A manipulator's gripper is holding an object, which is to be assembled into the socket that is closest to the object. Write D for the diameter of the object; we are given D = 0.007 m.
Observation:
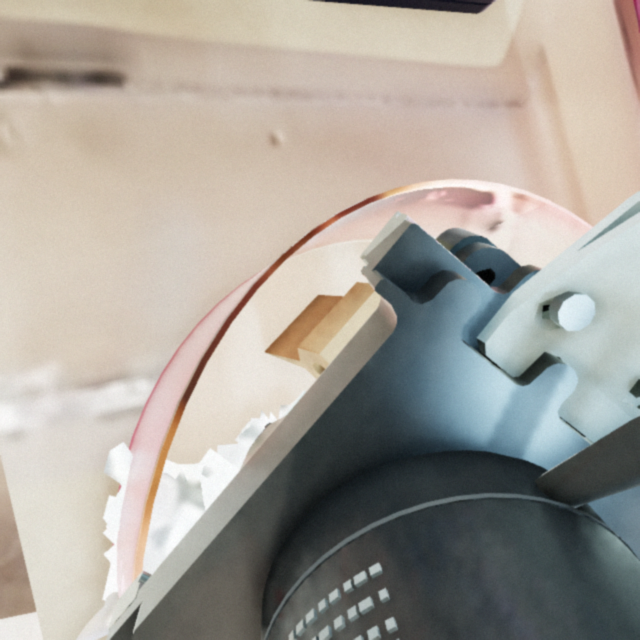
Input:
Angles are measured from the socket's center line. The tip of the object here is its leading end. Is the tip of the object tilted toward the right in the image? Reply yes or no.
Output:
no
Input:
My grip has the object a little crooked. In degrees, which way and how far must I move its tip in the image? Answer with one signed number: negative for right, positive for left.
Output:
-10.2°
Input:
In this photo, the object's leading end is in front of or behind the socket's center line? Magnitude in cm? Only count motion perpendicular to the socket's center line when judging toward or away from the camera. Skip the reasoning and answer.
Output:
0.17 cm in front
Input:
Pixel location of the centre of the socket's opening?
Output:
(321, 371)
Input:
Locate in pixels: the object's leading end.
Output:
(305, 391)
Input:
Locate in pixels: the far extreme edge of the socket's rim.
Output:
(319, 374)
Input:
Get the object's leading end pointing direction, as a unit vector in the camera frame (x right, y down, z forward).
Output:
[0.47, -0.77, 0.43]
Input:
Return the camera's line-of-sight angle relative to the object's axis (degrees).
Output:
72.5
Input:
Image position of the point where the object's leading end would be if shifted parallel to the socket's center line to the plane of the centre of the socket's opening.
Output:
(323, 370)
